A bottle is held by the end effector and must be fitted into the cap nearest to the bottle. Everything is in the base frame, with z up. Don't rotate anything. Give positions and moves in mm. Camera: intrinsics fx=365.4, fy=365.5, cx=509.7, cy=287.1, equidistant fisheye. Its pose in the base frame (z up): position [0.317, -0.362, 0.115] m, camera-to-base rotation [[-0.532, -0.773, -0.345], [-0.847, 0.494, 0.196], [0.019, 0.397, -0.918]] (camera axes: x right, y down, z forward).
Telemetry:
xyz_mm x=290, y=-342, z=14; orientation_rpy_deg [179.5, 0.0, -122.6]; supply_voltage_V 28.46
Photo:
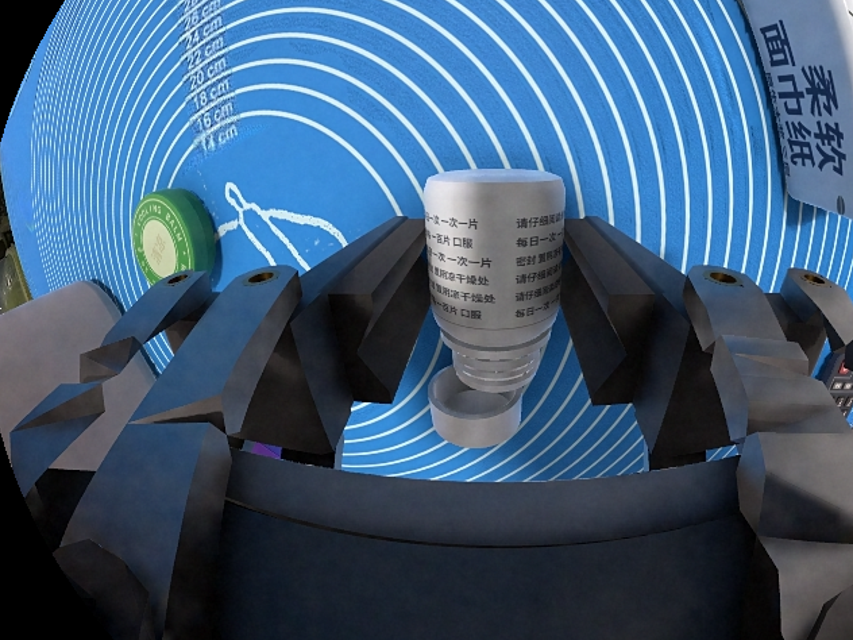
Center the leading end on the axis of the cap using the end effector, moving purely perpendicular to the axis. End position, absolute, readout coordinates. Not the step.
x=294, y=-336, z=10

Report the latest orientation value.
[179.5, 0.0, -122.6]

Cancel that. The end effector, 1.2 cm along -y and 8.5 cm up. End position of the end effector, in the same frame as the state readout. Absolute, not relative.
x=290, y=-354, z=99
